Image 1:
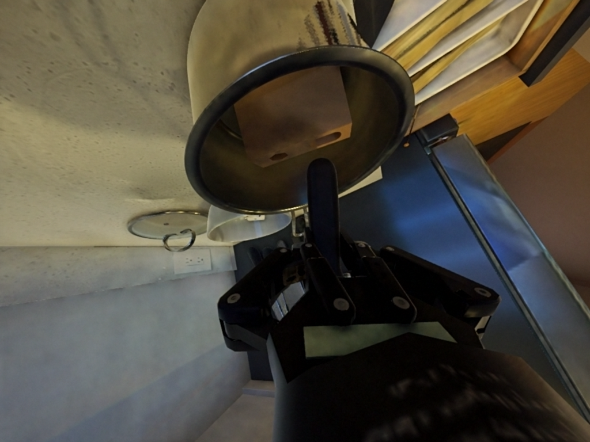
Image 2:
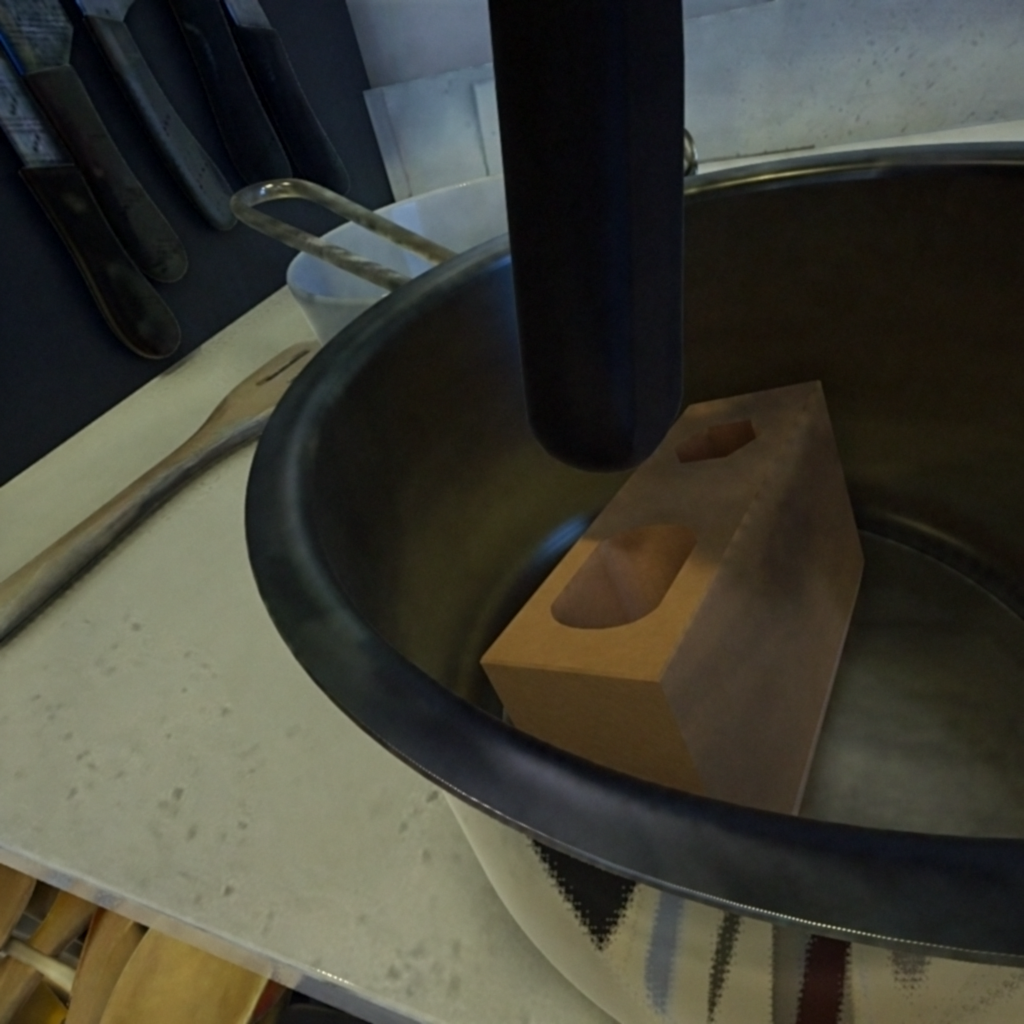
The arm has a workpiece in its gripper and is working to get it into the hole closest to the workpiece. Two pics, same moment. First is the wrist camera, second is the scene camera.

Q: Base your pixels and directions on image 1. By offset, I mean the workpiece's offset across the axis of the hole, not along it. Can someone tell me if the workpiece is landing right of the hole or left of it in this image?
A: It's landing left of it.
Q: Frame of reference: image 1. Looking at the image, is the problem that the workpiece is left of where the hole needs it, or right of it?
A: It's left of it.
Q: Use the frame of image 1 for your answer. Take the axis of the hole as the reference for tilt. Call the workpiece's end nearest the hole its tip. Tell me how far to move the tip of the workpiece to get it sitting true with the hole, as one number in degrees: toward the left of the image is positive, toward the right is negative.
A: 9°
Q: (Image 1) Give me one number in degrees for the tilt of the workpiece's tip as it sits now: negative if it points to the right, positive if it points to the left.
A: -9°
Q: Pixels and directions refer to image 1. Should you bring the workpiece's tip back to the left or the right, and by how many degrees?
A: The left, 9°
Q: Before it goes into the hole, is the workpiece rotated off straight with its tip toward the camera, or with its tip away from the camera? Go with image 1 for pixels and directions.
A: It's rotated with its tip away from the camera.
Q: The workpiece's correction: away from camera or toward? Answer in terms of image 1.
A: Toward the camera.
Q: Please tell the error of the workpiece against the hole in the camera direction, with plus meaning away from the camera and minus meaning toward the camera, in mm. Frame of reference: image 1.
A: +1.8 mm
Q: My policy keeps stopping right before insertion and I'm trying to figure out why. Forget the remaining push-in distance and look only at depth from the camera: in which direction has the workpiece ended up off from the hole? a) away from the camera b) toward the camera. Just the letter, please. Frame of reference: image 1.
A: a
